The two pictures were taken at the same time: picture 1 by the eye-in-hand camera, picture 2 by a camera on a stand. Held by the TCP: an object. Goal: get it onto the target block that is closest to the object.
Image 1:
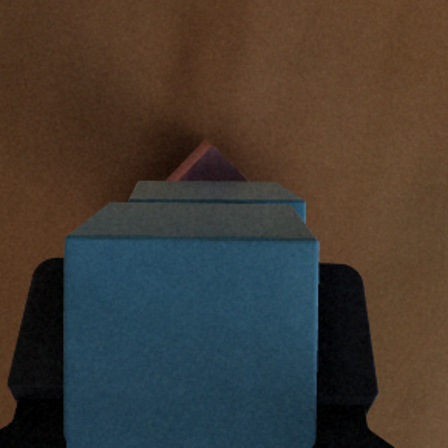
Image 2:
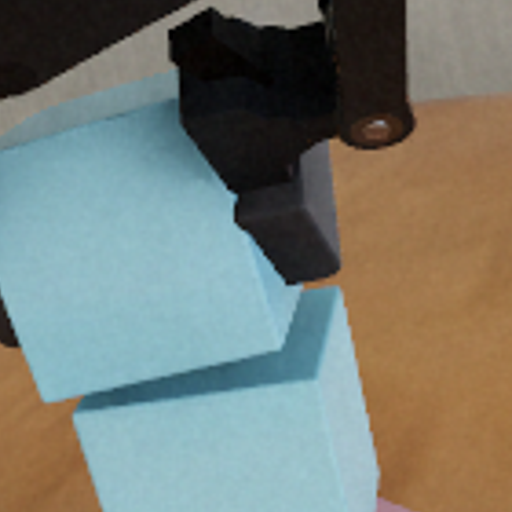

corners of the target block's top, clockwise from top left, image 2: (131, 316), (341, 283), (319, 378), (68, 413)
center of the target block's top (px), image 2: (213, 343)
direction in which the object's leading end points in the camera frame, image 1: [0.01, -0.04, 1.00]
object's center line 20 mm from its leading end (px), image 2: (135, 179)

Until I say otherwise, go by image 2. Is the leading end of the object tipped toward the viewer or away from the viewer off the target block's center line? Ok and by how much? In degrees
toward, 1.4°
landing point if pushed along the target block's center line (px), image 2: (190, 347)

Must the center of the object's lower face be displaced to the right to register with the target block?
yes

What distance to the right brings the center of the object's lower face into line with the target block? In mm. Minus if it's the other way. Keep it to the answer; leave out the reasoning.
3.0
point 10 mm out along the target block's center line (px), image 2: (195, 269)

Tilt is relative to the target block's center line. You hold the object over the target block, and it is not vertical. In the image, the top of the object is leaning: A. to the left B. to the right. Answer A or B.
A
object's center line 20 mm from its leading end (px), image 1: (193, 334)
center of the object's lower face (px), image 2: (185, 328)
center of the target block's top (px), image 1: (216, 288)
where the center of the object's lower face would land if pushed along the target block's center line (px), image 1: (198, 289)
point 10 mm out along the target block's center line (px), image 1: (221, 306)
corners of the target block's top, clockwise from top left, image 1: (126, 198), (307, 199), (304, 375), (125, 378)
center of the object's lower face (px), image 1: (199, 293)

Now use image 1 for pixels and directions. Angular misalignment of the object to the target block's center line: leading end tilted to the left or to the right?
right
